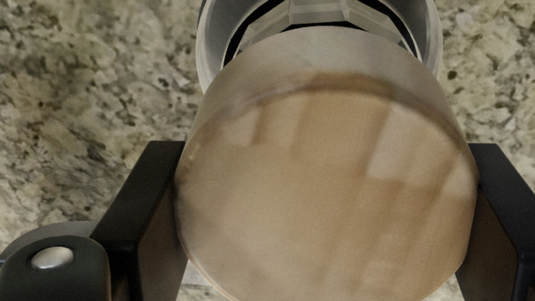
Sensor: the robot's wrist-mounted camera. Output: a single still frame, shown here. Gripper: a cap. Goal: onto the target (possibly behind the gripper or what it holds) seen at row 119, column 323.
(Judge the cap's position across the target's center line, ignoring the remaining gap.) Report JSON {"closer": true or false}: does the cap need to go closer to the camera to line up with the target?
{"closer": true}

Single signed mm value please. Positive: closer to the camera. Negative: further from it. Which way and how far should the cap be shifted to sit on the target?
3.9

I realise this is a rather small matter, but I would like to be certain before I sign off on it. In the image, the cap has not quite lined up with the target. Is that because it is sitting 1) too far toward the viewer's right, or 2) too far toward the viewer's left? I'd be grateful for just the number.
2

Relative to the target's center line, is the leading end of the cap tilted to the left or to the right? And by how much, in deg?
2° right

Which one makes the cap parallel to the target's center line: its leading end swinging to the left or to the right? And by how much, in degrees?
2° left

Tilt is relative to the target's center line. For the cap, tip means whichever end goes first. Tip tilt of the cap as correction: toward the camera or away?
As correction, the tip should be tilted 8° away from the camera.

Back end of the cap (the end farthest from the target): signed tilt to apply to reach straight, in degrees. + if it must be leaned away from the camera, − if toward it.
-8°
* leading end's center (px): (321, 148)
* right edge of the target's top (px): (434, 109)
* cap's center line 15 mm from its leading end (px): (323, 194)
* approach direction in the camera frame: [0.05, -0.39, 0.92]
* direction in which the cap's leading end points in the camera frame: [0.07, -0.51, 0.86]
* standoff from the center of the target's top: 5.7 mm
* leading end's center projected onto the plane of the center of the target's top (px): (321, 137)
